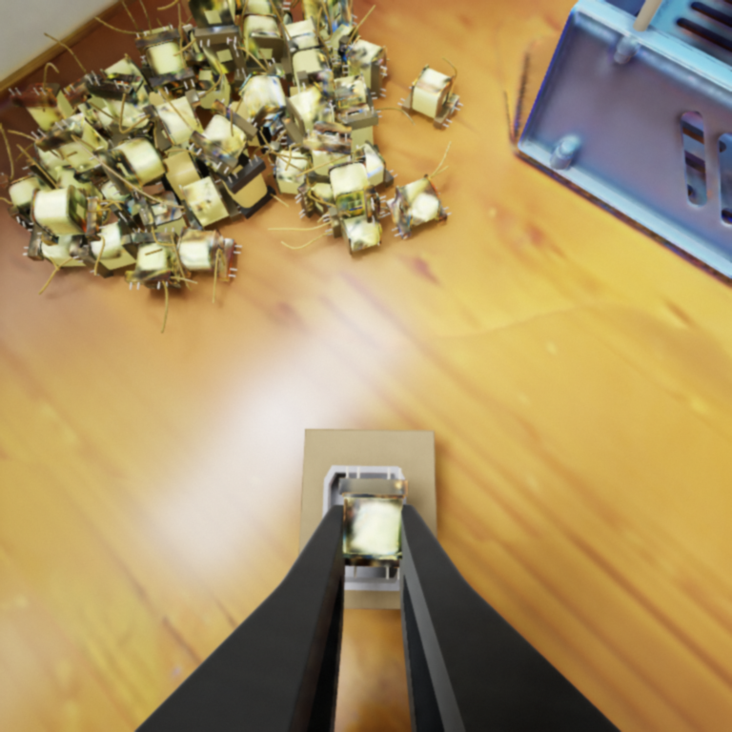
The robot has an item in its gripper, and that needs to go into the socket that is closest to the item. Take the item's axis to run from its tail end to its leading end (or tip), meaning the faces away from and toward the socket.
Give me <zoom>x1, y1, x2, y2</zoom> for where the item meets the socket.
<zoom>270, 400, 530, 660</zoom>
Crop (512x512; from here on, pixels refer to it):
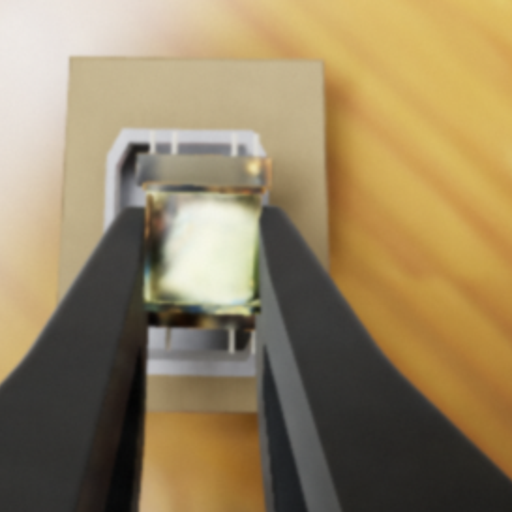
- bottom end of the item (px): (202, 237)
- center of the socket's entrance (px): (186, 248)
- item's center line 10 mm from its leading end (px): (202, 244)
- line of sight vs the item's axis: 5°
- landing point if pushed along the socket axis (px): (203, 227)
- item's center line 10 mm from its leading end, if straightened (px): (201, 242)
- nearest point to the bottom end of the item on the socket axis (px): (181, 261)
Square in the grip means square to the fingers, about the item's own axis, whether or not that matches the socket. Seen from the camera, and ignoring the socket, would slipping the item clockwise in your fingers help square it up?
No
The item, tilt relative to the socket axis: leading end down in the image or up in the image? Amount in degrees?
up, 1°
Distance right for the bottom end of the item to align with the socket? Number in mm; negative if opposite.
-2.6
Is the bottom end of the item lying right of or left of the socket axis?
right
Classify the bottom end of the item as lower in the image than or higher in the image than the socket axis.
higher
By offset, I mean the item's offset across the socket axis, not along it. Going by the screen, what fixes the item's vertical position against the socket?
Bring it lower
